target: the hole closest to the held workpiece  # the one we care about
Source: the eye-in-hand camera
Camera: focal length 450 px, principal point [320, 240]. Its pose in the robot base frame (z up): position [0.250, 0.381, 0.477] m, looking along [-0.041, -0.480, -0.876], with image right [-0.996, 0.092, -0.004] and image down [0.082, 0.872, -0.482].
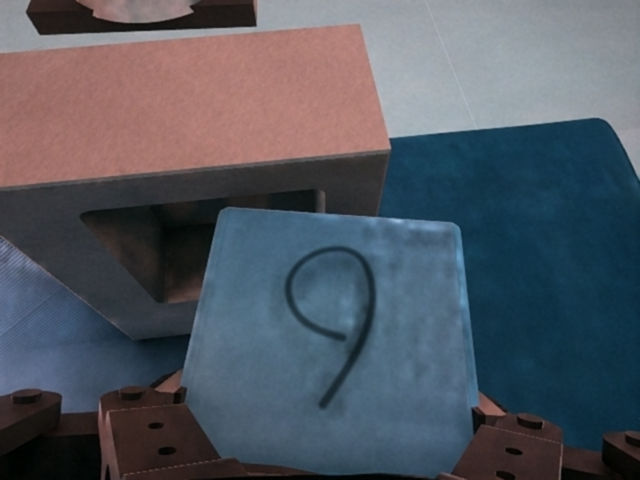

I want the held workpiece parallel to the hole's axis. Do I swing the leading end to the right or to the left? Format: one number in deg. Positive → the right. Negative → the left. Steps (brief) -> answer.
Leading end at [334, 264]
50 mm back along its center line: [326, 414]
If it were straight, that would be at [356, 413]
The difference has a component of 29.6 px to the left
At about 3.3 px/mm, that's 29.6 / 3.3 = 9.0 mm
Its back end leans asin(9.0 / 50) = 10° that way, so its leading end points to the right
Answer: -10
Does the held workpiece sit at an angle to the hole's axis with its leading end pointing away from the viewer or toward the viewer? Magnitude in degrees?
toward, 1°
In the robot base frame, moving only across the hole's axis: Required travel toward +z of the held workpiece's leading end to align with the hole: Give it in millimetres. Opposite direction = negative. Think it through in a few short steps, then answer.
Move to the right ≈ -38.5 mm, along [-1.00, -0.03, -0.05]
Move away from the viewer ≈ 4.9 mm, along [0.05, 0.00, -1.00]
z: -38.5 × -0.05 + 4.9 × -1.0 = -3.0 mm
Answer: -3.0
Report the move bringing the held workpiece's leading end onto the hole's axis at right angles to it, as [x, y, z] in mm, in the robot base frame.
[38.7, 1.0, -3.2]
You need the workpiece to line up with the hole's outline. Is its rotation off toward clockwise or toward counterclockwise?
It's off toward clockwise.
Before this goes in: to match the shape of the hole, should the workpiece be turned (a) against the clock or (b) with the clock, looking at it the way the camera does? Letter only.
a
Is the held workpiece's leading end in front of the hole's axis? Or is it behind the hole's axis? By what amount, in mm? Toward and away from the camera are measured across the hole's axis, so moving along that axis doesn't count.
in front, 4.9 mm
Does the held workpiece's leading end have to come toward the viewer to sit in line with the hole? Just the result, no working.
no
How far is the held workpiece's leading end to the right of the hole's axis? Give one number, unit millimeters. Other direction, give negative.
38.5
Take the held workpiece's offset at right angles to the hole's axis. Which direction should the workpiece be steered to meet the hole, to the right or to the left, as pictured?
It should be steered to the left.
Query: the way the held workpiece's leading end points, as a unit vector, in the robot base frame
[-0.15, -0.99, 0.02]
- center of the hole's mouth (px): [226, 256]
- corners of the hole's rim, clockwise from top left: [74, 212], [325, 186], [324, 285], [157, 304]
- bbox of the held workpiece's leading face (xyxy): [219, 203, 463, 305]
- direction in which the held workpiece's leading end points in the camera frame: [0.06, -0.88, 0.47]
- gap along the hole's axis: 9.4 mm
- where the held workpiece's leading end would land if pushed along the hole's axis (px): [331, 241]
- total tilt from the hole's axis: 10°
